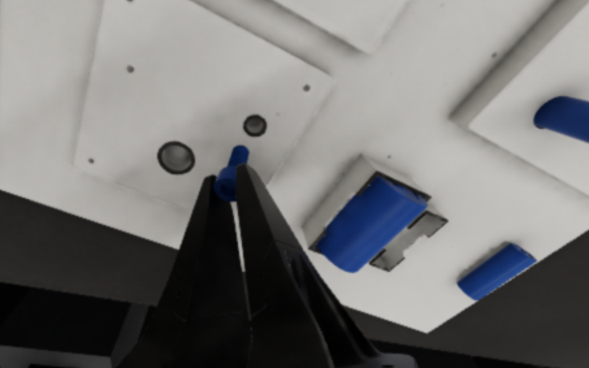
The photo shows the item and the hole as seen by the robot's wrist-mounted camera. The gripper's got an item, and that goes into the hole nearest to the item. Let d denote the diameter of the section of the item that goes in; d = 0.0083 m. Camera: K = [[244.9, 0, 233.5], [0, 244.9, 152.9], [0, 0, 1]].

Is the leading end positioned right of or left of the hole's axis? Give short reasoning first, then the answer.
Leading end at (240, 151), hole at (255, 126)
Gap along the axis ≈ 16.3 mm
Pushed straight in, it lands at (240, 138)
Its miss has a component of 15.0 px left
Scale that way ≈ 1.84 px/mm
Offset = 15.0 / 1.84 = 8.2 mm
So: Left

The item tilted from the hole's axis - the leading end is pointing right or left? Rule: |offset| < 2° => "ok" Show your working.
Leading end at (240, 151)
20 mm back along its center line: (233, 176)
If it were straight, that would be at (241, 172)
The difference has a component of 8.1 px left
At about 2.36 px/mm, that's 8.1 / 2.36 = 3.4 mm
Its back end leans asin(3.4 / 20) = 10° that way, so its leading end points right
So: Right

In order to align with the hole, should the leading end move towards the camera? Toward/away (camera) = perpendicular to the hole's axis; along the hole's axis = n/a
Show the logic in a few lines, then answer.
Leading end at (240, 151), hole at (255, 126)
Gap along the axis ≈ 16.3 mm
Pushed straight in, it lands at (240, 138)
Its miss has a component of 10.7 px away from the camera
Scale that way ≈ 1.7 px/mm
Offset = 10.7 / 1.7 = 6.3 mm
So: Yes

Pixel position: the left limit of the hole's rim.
(246, 126)

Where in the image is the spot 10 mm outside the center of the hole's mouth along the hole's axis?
(256, 133)

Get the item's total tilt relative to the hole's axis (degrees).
11
